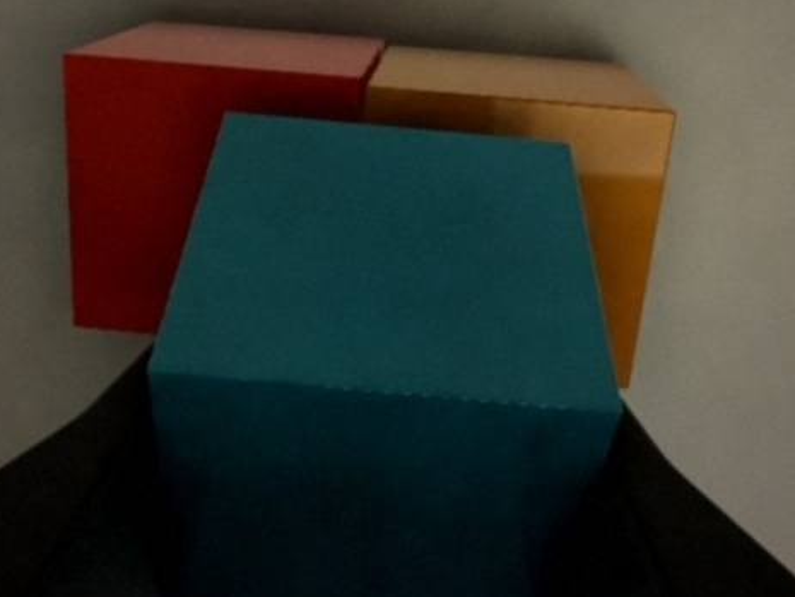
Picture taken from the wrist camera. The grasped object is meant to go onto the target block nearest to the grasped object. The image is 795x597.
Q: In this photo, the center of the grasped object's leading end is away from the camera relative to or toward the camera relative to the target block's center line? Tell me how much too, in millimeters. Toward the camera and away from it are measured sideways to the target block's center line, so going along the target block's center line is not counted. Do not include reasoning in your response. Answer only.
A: toward, 0.3 mm
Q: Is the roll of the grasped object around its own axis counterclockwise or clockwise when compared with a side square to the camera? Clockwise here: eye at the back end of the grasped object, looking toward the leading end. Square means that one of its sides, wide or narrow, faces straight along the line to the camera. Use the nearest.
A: clockwise
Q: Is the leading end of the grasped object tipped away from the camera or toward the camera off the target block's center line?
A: toward
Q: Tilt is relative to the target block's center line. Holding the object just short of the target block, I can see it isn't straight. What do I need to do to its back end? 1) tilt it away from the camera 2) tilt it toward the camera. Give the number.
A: 2
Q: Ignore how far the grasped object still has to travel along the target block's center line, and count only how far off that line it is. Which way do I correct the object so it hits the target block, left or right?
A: right
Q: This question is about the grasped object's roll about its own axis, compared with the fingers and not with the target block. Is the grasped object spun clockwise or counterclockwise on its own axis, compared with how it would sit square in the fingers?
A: clockwise
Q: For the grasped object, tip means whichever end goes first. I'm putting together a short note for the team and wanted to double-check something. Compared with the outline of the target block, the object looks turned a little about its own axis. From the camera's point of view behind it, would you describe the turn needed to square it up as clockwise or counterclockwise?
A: Counterclockwise
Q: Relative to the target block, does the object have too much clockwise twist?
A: Yes.
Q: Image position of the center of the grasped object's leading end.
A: (383, 256)
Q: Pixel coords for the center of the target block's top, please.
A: (502, 244)
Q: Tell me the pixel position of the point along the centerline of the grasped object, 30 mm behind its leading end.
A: (372, 445)
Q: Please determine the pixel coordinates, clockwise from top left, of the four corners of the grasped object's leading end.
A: (225, 110), (570, 141), (511, 374), (231, 349)
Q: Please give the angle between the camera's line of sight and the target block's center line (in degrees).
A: 19°
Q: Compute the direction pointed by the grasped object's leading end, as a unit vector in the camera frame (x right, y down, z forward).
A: [0.05, -0.64, 0.77]
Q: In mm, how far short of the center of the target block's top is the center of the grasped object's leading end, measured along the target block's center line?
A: 8.4 mm
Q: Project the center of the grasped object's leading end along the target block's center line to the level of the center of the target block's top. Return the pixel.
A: (388, 235)
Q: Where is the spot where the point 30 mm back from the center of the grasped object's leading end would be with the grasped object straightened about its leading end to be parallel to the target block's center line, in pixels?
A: (359, 360)
